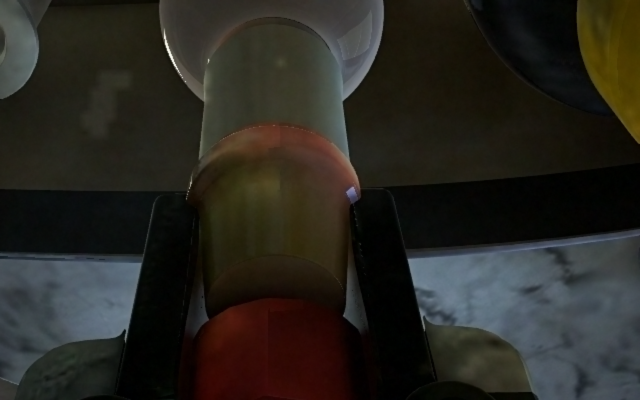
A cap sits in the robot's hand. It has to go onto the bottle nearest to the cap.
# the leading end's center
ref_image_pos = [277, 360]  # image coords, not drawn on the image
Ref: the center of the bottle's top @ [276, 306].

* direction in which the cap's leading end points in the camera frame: [-0.06, -0.62, 0.78]
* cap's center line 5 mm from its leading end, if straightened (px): [278, 391]
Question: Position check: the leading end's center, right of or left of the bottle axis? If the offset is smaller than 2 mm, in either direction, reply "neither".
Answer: neither
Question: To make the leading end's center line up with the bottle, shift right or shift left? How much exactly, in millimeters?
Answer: 0.2 mm left
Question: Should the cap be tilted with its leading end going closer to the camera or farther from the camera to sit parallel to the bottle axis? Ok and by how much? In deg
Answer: 0 degrees
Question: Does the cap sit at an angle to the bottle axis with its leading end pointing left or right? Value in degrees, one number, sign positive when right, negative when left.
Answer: 0
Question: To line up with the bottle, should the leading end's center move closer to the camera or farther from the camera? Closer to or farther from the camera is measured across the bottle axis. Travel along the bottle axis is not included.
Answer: closer
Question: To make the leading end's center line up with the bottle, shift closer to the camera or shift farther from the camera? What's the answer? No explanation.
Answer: closer
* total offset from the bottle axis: 7.5 mm
